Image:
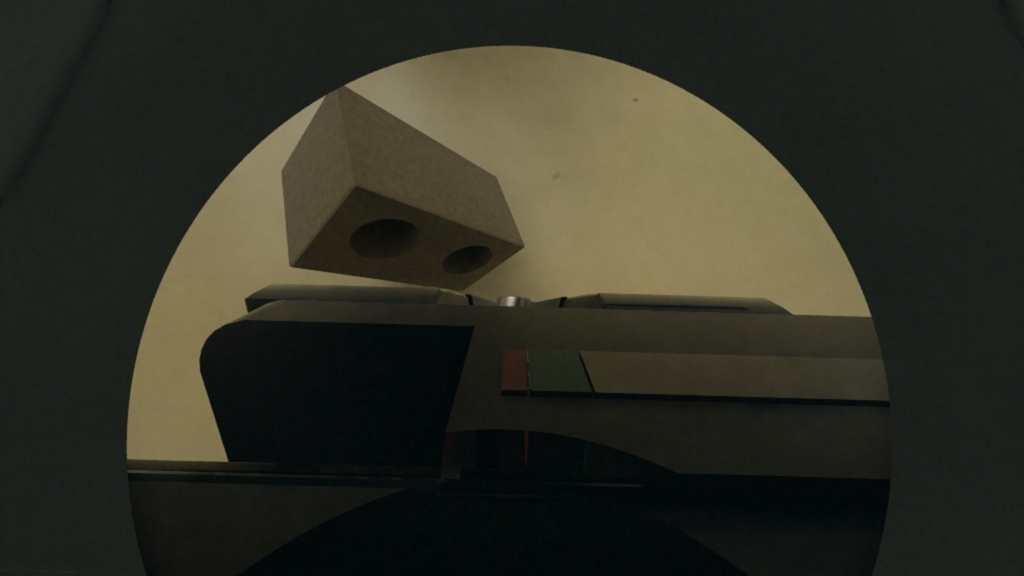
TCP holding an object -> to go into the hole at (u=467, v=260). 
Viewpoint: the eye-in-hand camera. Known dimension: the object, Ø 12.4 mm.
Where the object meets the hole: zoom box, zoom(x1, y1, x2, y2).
zoom(420, 190, 610, 380)
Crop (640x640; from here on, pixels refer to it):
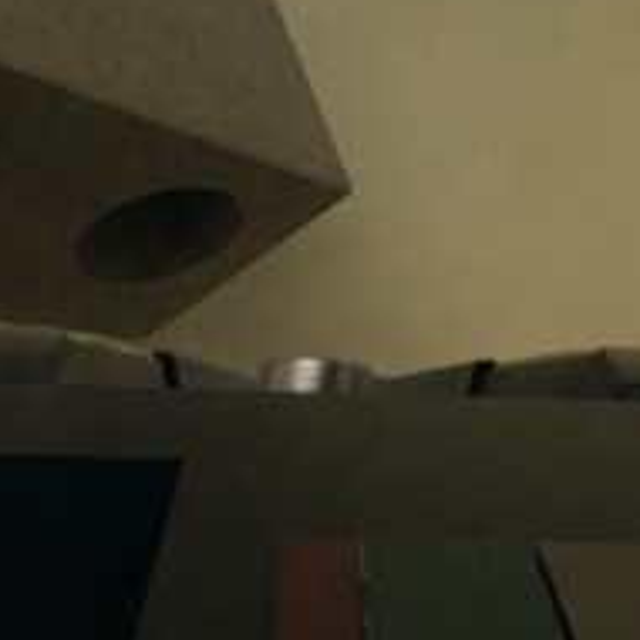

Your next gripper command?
Tilt the object's rear end 21 deg right and 13 deg toward the camera, pivoting on its leading end. Shift the object 10.5 mm left and 11.7 mm toward the camera. Then slide it straight in.

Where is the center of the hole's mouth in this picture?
(160, 237)

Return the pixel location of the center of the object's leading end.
(315, 365)

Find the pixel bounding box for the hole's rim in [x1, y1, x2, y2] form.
[73, 187, 244, 283]

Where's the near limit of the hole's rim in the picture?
(141, 196)

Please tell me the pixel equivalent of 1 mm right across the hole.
10.3

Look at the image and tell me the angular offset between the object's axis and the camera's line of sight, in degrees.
83 deg

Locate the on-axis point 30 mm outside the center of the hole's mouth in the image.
(254, 526)

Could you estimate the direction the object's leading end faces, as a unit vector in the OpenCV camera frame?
[0.02, -0.99, 0.16]

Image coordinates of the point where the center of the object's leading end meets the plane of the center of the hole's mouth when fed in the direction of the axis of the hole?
(274, 253)
